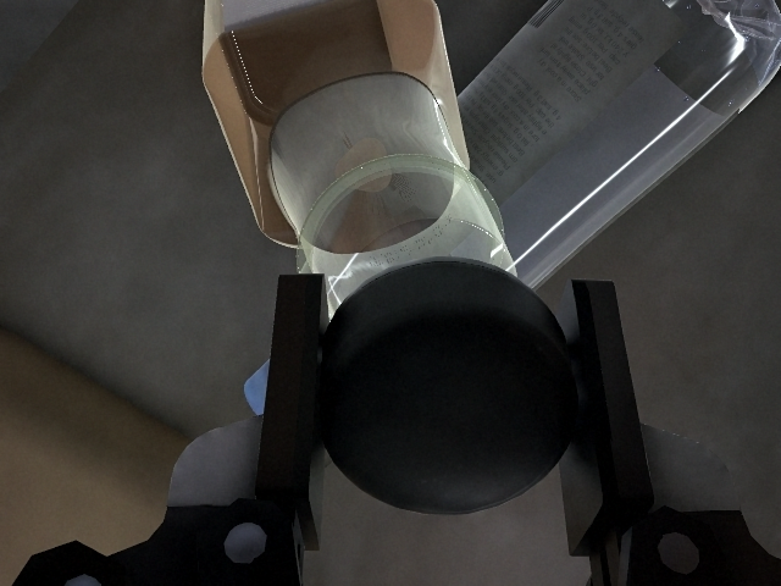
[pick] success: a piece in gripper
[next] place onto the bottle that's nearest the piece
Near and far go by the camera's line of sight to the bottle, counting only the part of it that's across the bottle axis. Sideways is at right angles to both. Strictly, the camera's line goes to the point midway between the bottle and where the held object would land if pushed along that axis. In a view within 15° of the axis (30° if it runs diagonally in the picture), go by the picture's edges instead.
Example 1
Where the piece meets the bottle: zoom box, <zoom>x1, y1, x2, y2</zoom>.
<zoom>220, 140, 640, 560</zoom>
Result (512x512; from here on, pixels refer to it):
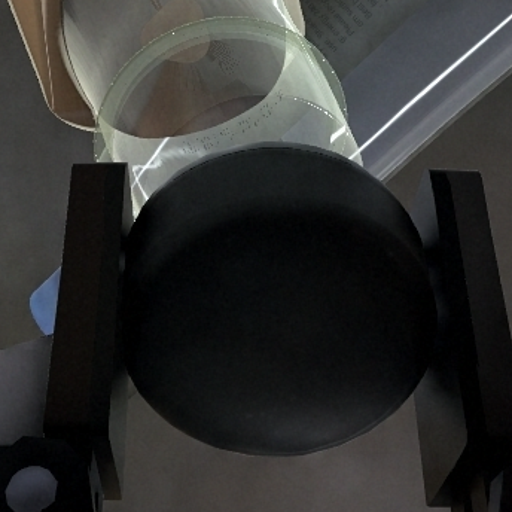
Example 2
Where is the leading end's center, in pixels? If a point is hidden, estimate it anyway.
(270,272)
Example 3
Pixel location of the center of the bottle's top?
(256,199)
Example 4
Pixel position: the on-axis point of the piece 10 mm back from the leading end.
(274,316)
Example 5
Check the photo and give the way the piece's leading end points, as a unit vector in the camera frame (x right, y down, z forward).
[0.00, -0.46, 0.89]
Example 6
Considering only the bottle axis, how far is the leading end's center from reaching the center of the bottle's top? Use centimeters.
0.53 cm
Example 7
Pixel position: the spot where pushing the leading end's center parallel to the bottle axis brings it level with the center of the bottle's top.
(260,250)
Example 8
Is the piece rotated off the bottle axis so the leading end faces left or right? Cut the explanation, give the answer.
Right
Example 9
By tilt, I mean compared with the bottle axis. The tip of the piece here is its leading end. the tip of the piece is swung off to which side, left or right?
right
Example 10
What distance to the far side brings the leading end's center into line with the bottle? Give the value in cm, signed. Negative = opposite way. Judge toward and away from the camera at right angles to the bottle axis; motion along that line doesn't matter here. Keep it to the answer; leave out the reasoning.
-0.81
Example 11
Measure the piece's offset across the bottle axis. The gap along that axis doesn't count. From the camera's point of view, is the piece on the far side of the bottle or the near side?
The far side
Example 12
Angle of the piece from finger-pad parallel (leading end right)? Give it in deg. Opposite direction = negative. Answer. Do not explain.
0
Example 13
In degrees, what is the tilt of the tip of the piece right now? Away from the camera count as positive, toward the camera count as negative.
+7°
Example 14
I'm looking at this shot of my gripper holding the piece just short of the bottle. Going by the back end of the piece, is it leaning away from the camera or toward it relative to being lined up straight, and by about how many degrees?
Toward the camera, 7°
